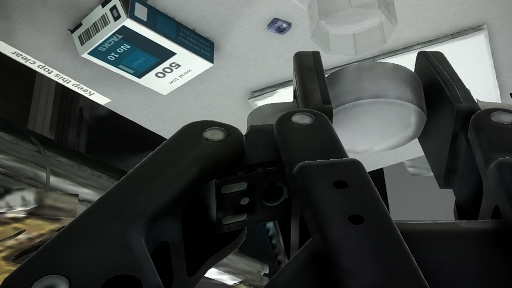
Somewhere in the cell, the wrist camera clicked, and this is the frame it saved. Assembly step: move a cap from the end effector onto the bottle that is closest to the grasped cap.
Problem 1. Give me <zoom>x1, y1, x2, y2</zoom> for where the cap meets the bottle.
<zoom>240, 0, 470, 230</zoom>
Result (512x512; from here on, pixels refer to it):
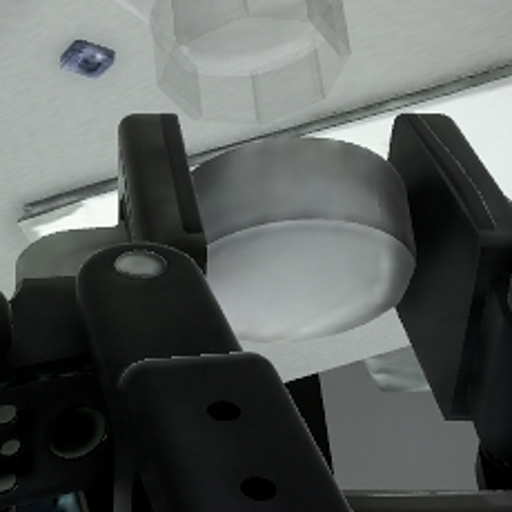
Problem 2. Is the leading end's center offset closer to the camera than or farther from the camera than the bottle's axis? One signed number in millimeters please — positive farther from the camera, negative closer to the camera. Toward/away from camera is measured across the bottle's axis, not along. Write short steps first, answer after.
Leading end at (282, 204), bottle at (252, 70)
Gap along the axis ≈ 16.6 mm
Pushed straight on, it lands at (268, 96)
Its miss has a component of 27.6 px farther from the camera
Scale that way ≈ 4.7 px/mm
Offset = 27.6 / 4.7 = 5.9 mm
=> +5.9
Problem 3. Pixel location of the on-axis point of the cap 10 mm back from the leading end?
(290, 274)
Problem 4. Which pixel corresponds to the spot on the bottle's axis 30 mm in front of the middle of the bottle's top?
(279, 278)
